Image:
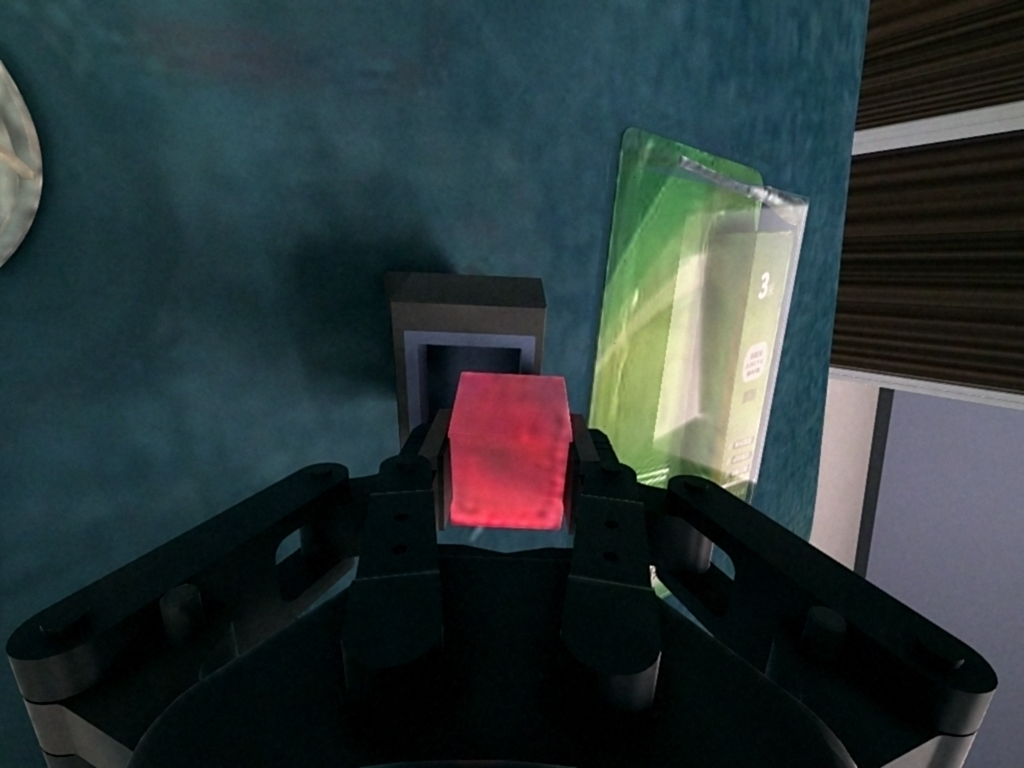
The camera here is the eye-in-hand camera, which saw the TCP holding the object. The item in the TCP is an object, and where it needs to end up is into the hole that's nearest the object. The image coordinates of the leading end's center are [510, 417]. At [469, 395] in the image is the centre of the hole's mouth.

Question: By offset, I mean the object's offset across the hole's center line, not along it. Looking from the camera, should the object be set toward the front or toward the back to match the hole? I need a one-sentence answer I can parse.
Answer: It should be set toward the front.
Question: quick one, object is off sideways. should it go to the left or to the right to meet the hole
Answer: to the left
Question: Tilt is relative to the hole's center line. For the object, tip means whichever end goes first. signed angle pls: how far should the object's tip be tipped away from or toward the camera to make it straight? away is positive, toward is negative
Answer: +5.6°
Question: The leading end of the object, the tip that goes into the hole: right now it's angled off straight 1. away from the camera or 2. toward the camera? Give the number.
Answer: 2
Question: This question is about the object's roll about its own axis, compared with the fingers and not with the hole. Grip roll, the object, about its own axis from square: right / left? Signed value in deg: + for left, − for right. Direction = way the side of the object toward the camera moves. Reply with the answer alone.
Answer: -0.9
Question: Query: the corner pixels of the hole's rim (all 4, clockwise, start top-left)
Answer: [417, 343], [522, 348], [516, 441], [421, 437]
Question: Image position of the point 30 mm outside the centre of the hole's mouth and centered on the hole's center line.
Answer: [460, 440]
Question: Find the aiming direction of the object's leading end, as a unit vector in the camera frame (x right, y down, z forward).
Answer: [0.02, -0.52, 0.85]
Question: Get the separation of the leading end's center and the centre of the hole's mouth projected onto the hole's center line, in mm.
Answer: 5.3 mm
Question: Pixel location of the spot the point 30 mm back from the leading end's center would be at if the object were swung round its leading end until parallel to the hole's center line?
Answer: [509, 468]
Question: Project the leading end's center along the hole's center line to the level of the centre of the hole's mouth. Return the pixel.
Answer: [510, 410]
